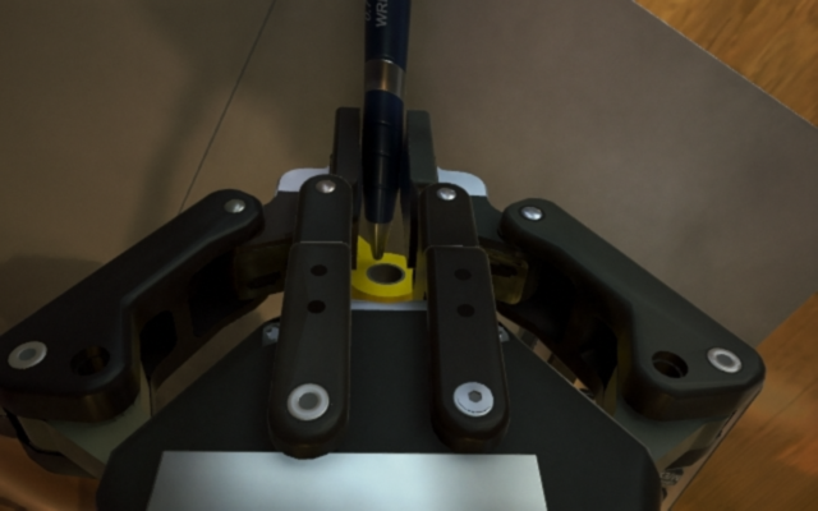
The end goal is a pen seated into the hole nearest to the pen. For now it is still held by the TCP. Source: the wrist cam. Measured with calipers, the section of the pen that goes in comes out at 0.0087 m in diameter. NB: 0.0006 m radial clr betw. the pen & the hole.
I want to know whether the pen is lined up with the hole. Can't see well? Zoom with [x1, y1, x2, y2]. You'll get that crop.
[260, 160, 430, 330]
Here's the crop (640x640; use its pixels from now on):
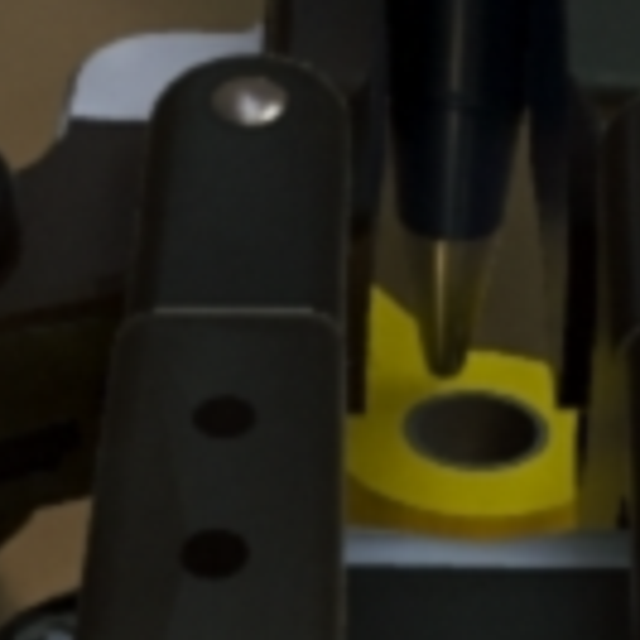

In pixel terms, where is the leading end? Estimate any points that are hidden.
(444, 370)

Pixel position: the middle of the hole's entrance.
(476, 429)

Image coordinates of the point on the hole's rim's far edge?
(477, 395)

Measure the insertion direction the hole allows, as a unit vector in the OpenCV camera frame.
[-0.07, 0.85, 0.52]

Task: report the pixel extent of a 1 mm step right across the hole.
12.5

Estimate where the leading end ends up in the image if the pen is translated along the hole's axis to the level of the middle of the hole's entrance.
(442, 401)

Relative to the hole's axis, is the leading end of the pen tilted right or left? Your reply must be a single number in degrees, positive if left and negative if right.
0

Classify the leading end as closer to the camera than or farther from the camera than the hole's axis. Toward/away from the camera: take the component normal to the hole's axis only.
farther

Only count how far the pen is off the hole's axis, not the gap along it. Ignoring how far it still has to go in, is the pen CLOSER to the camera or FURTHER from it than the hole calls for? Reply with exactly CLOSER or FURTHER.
FURTHER

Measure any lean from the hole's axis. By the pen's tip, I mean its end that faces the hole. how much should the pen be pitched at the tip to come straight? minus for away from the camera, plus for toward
+4°
